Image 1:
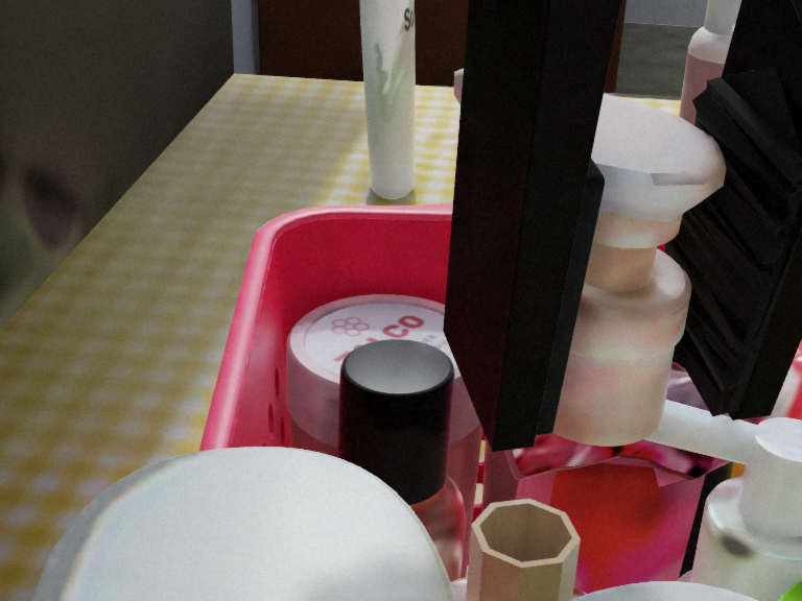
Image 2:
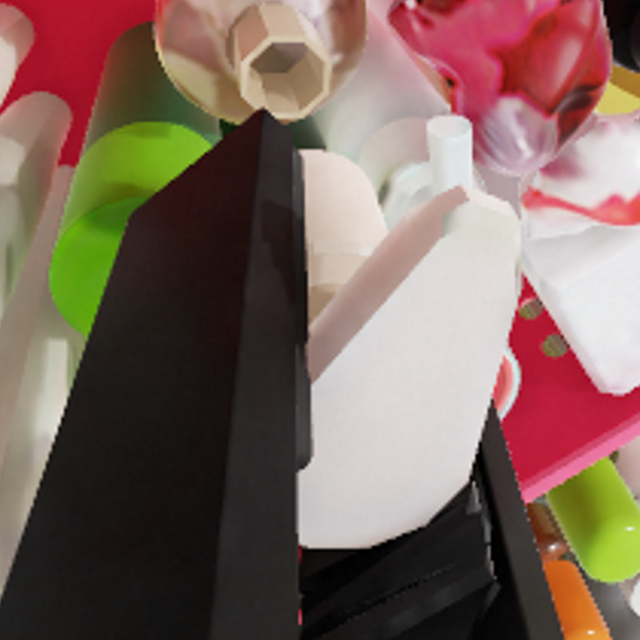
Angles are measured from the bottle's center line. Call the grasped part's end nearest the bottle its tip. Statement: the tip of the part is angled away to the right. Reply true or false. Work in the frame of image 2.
true
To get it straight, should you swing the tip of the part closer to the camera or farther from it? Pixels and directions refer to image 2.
farther
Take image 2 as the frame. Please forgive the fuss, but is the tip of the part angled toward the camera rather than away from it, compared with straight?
Yes
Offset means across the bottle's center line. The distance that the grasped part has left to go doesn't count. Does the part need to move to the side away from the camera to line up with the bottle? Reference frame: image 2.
No
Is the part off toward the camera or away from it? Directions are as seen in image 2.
away
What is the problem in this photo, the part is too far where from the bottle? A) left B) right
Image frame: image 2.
A
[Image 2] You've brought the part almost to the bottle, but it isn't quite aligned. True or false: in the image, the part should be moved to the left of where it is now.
False
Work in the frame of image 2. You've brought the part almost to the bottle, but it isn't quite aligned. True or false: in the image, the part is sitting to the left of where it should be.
True
